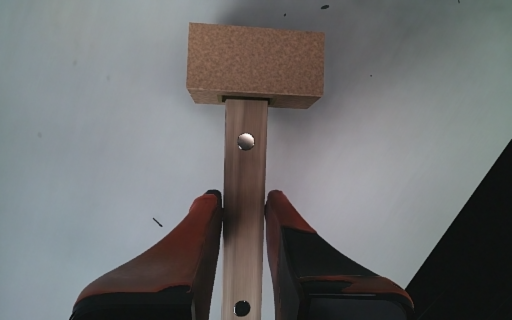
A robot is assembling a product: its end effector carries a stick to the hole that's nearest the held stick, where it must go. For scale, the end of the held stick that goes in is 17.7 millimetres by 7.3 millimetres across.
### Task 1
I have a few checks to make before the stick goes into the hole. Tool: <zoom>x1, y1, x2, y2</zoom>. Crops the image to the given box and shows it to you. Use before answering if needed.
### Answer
<zoom>130, 50, 330, 250</zoom>
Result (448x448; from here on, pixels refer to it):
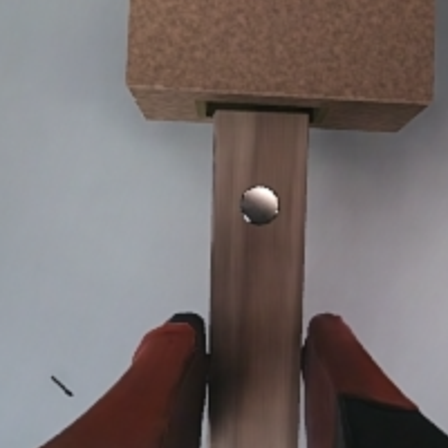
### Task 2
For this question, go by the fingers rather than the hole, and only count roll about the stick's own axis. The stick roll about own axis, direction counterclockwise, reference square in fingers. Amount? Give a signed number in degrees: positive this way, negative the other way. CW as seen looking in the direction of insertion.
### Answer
-7
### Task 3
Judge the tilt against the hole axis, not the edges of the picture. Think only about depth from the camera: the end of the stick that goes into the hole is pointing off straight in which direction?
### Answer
Toward the camera
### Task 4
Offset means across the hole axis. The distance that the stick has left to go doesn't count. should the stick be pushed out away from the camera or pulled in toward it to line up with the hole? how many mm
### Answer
pushed out away from the camera, 3.4 mm
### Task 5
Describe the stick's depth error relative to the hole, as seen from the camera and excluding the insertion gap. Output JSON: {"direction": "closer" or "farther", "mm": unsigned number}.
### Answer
{"direction": "closer", "mm": 3.4}
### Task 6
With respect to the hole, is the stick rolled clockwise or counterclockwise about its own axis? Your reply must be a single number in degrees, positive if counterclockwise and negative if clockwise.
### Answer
-6
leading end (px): (260, 112)
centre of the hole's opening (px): (261, 112)
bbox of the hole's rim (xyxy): [203, 101, 321, 122]
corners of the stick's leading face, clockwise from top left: (216, 107), (309, 112), (301, 117), (213, 112)
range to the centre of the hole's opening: 12.8 cm
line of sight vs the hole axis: 75°
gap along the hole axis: 0.9 mm
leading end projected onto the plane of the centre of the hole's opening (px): (260, 108)
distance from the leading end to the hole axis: 3.4 mm
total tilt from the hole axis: 7°
